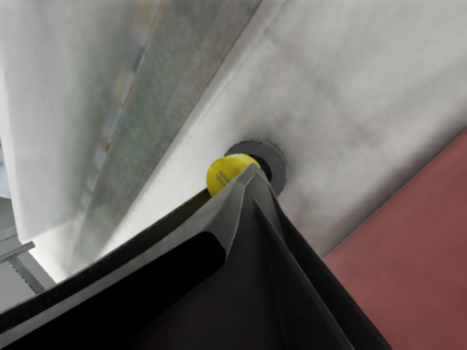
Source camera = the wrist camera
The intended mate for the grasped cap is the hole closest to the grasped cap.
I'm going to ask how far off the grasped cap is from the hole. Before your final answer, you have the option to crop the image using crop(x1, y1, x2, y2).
crop(200, 130, 320, 250)
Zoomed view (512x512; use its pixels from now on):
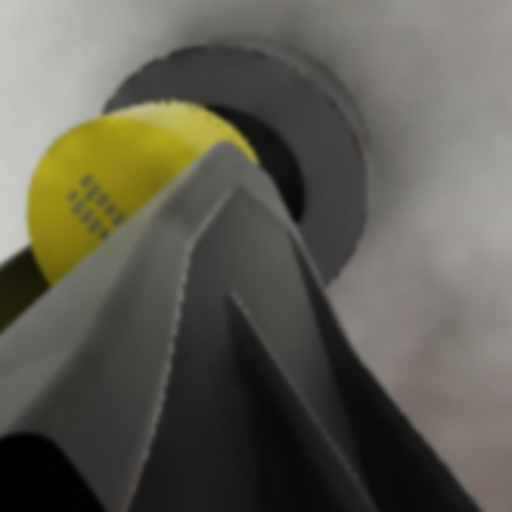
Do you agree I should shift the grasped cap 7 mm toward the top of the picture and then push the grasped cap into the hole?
Not yet. That move goes the wrong way. Tilt the grasped cap's tail end 4° to the right and 5° toward the bottom of the picture, pivoting on its leading end. Move the grasped cap 7 mm toward the bottom of the picture. Then guide it straight in.
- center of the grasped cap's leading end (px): [172, 199]
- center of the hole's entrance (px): [215, 191]
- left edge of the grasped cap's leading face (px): [87, 185]
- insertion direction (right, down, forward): [0.37, -0.33, 0.87]
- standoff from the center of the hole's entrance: 25 mm
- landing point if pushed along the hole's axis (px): [214, 157]
